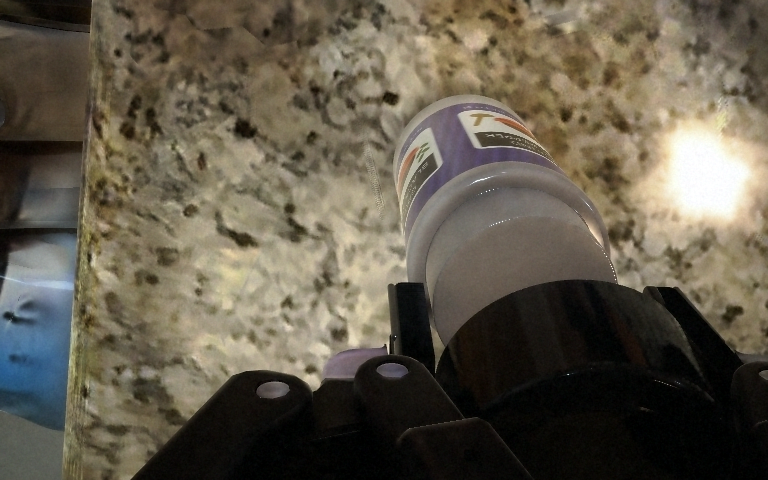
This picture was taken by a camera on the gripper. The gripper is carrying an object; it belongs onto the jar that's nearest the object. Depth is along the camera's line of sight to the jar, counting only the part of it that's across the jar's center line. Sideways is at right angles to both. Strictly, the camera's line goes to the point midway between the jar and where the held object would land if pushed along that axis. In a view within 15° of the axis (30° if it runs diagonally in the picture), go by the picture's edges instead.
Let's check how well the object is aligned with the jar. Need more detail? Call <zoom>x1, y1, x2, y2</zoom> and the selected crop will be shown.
<zoom>320, 70, 730, 480</zoom>
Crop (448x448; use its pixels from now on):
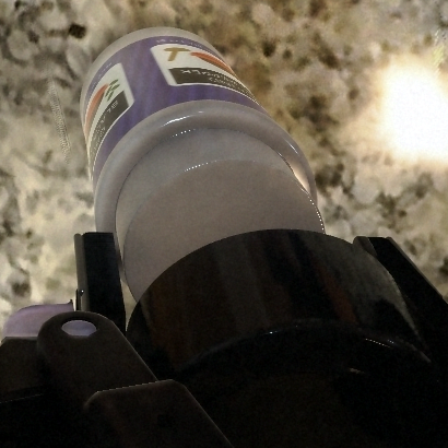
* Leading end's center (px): [263, 341]
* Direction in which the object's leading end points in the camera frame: [-0.01, -0.54, 0.84]
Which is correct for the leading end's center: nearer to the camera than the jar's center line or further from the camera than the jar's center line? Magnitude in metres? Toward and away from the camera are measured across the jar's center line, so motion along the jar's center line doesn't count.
0.002 m further
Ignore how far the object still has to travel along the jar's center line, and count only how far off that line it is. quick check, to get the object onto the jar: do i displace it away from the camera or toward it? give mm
toward the camera, 2 mm
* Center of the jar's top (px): [225, 255]
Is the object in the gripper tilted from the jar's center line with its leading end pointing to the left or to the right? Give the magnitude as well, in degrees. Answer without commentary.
5° right
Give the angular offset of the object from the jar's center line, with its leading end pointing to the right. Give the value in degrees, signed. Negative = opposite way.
5
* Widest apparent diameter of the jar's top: 206 px
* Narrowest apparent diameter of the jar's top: 180 px
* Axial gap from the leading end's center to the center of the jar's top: 0.028 m
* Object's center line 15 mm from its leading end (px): [284, 412]
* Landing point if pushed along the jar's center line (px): [229, 264]
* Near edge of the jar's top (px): [186, 168]
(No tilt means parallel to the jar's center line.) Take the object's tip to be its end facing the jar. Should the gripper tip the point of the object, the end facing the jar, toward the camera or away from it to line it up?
Away from it
